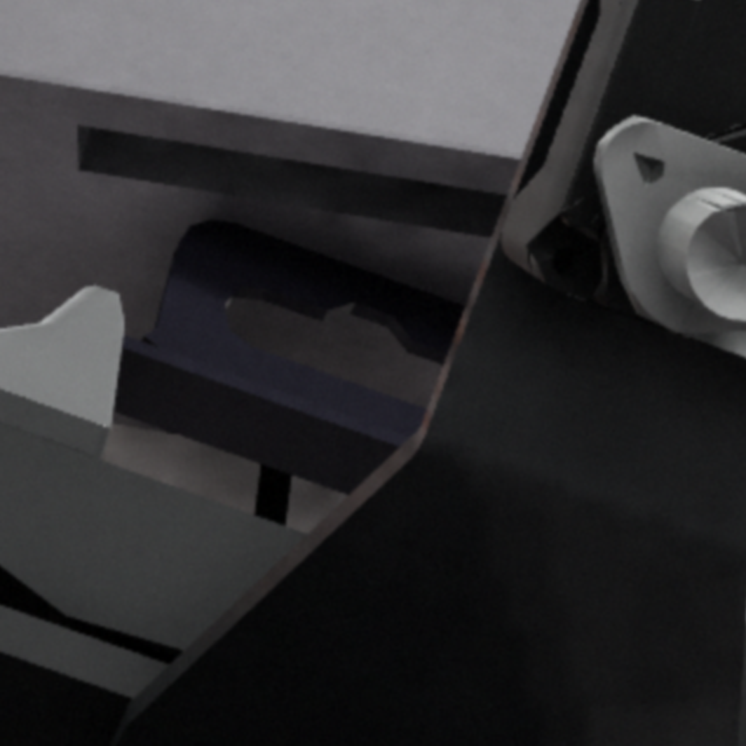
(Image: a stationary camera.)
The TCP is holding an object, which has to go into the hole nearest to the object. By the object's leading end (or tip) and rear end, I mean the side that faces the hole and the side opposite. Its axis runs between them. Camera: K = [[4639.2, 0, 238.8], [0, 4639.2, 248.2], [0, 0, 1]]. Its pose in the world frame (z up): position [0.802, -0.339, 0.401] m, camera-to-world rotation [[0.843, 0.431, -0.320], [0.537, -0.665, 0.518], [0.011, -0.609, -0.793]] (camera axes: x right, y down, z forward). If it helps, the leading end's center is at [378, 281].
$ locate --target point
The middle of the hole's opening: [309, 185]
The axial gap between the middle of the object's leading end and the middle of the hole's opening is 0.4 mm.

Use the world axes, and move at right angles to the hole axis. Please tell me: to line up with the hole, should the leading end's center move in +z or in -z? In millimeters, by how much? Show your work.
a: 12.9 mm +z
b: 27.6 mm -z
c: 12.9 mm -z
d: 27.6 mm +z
Move right ≈ -8.8 mm, along [0.93, 0.36, -0.11]
Move away from the camera ≈ -12.1 mm, along [-0.11, -0.04, -0.99]
z: -8.8 × -0.11 + -12.1 × -0.99 = 12.9 mm
Answer: a
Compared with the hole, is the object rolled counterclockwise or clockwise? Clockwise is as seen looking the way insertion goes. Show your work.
Across its leading end, its midline runs from [201, 217] to [554, 344]
Matched to the hole, that would run from [192, 253] to [566, 309]
So it's rolled about 16° clockwise
Answer: clockwise
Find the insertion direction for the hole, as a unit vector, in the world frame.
[-0.36, 0.93, 0.00]
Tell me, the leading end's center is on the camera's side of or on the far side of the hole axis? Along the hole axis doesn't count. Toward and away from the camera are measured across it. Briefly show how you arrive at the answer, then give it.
Leading end at [378, 281], hole at [309, 185]
Gap along the axis ≈ 0.4 mm
Pushed straight in, it lands at [379, 278]
Its miss has a component of 74.4 px away from the camera
Scale that way ≈ 6.15 px/mm
Offset = 74.4 / 6.15 = 12.1 mm
Answer: far side
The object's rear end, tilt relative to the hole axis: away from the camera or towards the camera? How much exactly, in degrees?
7° towards
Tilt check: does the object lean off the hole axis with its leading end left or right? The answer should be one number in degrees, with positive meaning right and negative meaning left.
0
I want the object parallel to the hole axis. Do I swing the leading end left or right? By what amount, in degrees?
0°
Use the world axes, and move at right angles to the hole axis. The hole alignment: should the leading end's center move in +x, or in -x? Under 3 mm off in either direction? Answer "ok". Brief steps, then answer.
Move right ≈ -8.8 mm, along [0.93, 0.36, -0.11]
Move away from the camera ≈ -12.1 mm, along [-0.11, -0.04, -0.99]
x: -8.8 × 0.93 + -12.1 × -0.11 = -6.9 mm
Answer: -x
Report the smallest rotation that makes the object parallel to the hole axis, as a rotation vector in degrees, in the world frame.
[7, 3, -1]
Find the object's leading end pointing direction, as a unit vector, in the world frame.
[-0.38, 0.92, -0.12]
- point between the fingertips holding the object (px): [347, 441]
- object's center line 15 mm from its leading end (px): [355, 389]
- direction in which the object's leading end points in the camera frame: [0.17, -0.70, 0.69]
